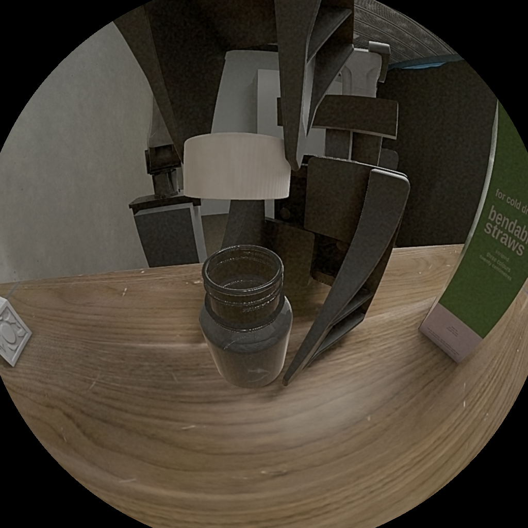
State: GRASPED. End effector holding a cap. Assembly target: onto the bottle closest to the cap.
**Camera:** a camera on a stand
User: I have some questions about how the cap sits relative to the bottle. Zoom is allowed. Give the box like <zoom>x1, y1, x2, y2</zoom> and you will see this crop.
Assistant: <zoom>170, 110, 390, 330</zoom>
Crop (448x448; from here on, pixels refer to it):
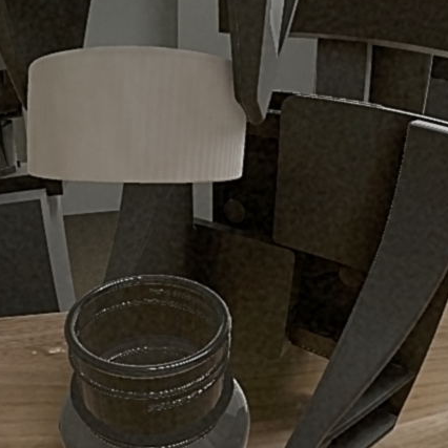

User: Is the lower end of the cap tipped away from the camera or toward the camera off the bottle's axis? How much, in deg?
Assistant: Toward, 8.0°

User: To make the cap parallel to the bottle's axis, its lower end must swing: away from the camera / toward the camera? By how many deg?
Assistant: Away, 8.0°

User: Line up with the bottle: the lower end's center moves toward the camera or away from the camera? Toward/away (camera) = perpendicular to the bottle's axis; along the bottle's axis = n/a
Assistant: Toward

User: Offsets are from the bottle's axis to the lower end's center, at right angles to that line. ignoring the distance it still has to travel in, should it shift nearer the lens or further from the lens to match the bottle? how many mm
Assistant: nearer the lens, 5 mm
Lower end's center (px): [134, 168]
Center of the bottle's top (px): [146, 314]
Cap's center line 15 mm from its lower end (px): [138, 84]
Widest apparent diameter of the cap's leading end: 214 px
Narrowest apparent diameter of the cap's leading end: 23 px
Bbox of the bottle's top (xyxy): [62, 273, 231, 371]
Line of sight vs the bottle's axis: 55.2°
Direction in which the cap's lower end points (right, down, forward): [-0.07, 0.89, 0.44]
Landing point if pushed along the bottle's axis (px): [141, 300]
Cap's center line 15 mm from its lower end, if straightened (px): [132, 84]
